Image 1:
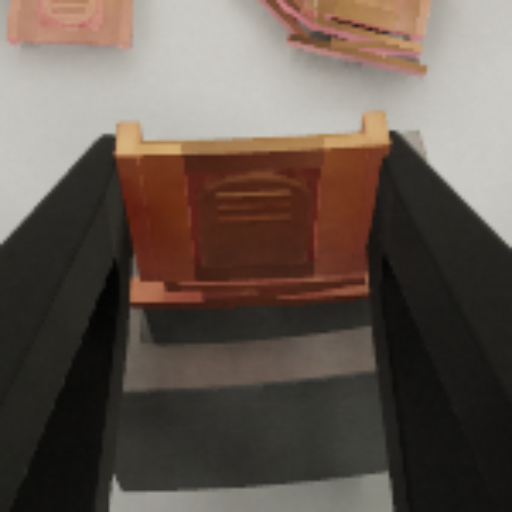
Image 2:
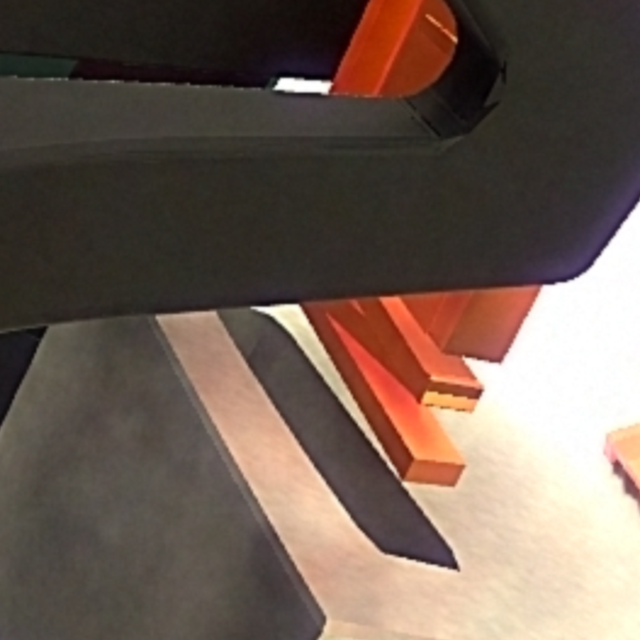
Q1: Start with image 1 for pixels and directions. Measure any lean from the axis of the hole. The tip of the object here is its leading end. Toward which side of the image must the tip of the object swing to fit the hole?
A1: Right
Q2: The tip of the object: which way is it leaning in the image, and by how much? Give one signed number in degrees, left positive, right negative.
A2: 4°
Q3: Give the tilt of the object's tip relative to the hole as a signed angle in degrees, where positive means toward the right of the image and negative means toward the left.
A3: -4°
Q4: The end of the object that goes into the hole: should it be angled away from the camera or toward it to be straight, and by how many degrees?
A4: Toward the camera, 10°
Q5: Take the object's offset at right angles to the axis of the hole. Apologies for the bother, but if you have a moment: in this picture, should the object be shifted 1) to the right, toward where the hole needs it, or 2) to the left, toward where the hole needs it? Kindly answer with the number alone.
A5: 1
